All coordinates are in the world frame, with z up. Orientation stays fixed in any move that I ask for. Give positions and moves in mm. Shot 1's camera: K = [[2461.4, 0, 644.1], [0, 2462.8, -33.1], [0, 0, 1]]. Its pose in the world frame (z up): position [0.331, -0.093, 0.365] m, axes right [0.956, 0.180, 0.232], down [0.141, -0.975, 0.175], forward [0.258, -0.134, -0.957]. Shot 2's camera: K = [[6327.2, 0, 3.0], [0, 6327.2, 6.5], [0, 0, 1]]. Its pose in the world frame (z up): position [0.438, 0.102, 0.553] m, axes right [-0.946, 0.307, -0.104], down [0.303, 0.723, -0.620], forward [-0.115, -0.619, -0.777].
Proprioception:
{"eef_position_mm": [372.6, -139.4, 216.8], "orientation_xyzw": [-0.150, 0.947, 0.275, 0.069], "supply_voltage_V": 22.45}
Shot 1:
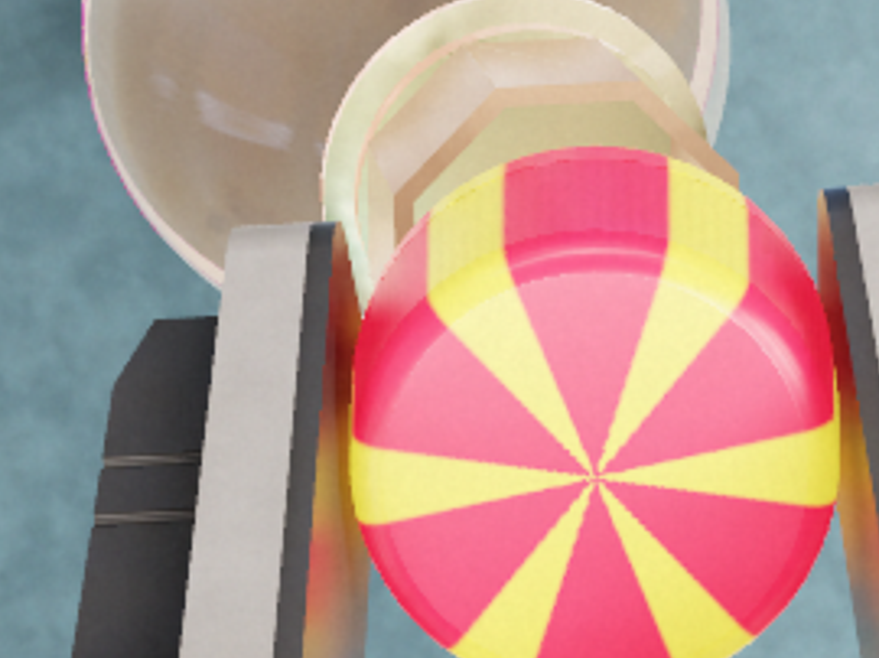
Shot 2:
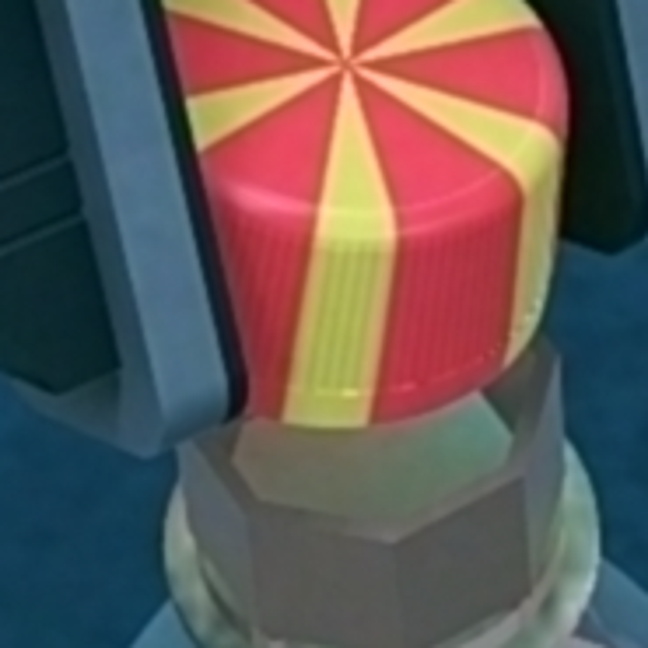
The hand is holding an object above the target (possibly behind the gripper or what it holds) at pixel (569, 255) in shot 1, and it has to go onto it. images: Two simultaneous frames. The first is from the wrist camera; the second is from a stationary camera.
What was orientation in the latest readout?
[-0.150, 0.947, 0.275, 0.069]

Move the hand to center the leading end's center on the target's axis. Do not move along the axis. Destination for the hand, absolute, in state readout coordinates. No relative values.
[371.6, -133.7, 216.8]
